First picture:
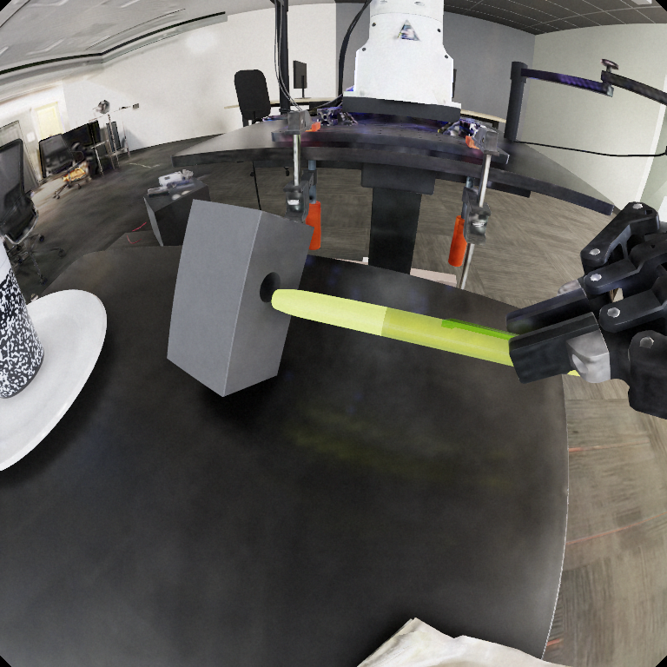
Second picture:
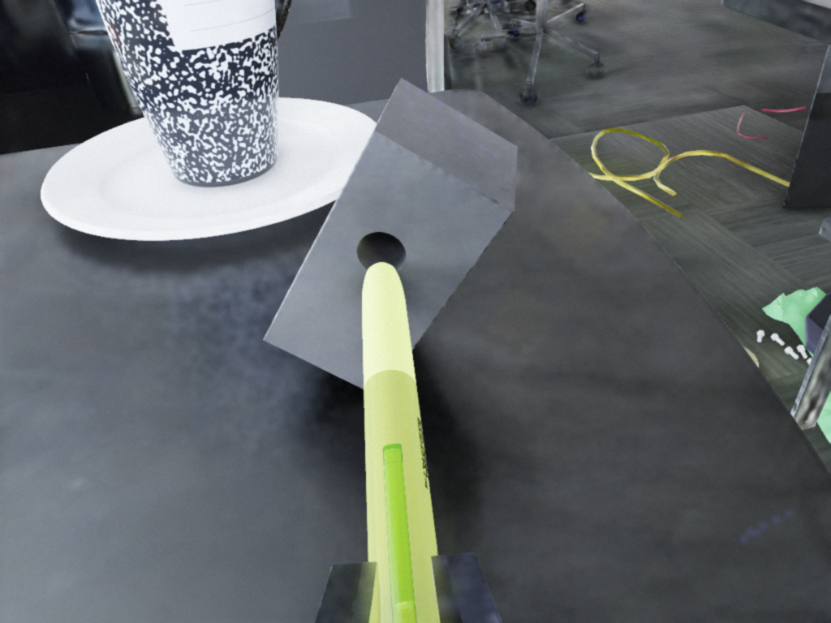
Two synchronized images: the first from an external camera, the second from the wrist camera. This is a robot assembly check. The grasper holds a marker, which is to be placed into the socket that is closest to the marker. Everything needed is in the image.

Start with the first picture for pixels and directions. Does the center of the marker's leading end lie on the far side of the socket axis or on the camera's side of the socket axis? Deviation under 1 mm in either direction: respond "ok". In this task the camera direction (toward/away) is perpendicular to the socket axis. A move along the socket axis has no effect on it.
Far side
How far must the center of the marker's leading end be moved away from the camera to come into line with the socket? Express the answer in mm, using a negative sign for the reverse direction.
-3.8
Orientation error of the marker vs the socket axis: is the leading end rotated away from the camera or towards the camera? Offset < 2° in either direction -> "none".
Towards
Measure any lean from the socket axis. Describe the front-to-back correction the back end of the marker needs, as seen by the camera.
Leaning toward the camera
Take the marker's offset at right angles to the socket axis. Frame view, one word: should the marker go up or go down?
up
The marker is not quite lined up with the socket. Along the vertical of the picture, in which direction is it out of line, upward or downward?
Downward
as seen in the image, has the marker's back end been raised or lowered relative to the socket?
it's been raised.
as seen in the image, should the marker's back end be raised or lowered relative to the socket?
it should be lowered.
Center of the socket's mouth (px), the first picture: (270, 287)
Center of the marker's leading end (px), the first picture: (275, 298)
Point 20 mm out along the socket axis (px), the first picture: (306, 300)
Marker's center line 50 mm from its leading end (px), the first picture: (381, 321)
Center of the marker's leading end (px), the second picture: (381, 273)
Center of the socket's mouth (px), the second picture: (381, 253)
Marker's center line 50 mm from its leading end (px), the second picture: (389, 387)
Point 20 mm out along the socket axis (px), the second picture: (368, 292)
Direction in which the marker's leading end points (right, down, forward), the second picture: [-0.08, -0.58, 0.81]
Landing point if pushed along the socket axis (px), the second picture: (382, 269)
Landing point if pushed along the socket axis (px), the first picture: (271, 297)
